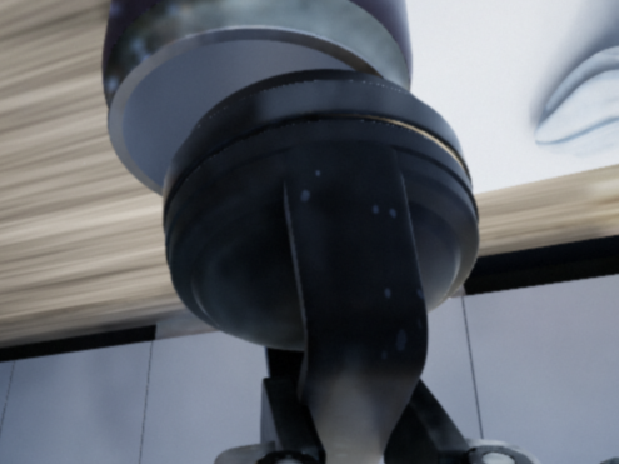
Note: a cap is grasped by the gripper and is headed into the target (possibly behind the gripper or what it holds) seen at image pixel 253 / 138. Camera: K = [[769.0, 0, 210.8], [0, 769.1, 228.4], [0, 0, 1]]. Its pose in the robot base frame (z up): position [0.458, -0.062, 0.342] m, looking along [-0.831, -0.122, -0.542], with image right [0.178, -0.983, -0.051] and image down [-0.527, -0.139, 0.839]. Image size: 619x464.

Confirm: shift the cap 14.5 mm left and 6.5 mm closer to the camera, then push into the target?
No. Tilt the cap's back end 5° left and 5° farther from the camera, pivoting on its leading end. Then make that move, and guide it straight in.

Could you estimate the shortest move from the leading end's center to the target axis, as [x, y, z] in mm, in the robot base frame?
[2.6, 15.7, 0.0]

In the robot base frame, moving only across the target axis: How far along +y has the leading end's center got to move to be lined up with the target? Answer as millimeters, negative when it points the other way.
+15.7

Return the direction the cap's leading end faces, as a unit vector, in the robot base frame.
[-0.11, 0.06, -0.99]

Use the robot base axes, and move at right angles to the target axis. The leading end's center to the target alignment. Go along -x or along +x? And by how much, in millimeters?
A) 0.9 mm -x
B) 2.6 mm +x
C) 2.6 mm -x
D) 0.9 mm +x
B

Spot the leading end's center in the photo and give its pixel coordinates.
[308, 170]

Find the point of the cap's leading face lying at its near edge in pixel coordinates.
[311, 69]

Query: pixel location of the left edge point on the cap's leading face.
[178, 179]

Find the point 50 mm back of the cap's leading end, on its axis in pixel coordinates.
[332, 333]

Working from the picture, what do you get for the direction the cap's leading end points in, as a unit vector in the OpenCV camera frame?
[-0.03, -0.79, 0.62]

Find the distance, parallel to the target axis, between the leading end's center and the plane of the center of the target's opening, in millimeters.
5.7 mm

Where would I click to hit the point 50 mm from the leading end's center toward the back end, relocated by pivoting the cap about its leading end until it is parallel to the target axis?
[312, 342]

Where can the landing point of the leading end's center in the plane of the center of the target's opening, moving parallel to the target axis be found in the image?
[307, 153]
